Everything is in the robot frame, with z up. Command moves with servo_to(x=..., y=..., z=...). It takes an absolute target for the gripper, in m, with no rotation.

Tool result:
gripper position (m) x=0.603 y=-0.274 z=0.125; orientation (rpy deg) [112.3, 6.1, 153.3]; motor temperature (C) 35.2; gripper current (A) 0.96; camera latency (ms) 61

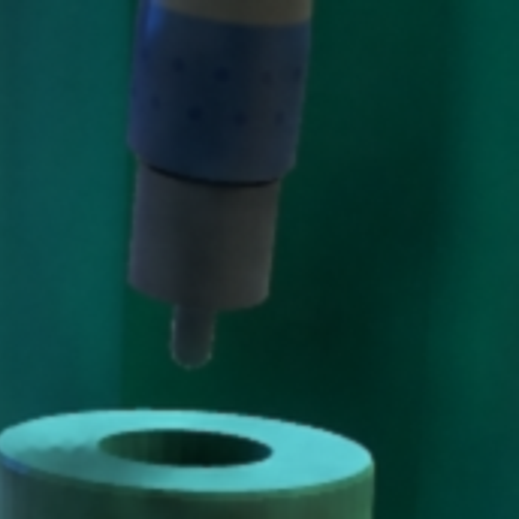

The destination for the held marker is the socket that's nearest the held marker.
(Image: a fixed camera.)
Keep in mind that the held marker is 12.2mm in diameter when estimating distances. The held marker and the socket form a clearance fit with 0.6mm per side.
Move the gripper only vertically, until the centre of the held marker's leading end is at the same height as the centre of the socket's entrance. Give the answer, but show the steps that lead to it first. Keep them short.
Now at x=0.603 y=-0.274 z=0.125
Move by x=0.000 y=0.000 z=-0.007
x: 0.603 + 0.000 = 0.603
y: -0.274 + 0.000 = -0.274
z: 0.125 - 0.007 = 0.118
Answer: servo_to(x=0.603, y=-0.274, z=0.118)
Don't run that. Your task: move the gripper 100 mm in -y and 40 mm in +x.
servo_to(x=0.643, y=-0.374, z=0.125)
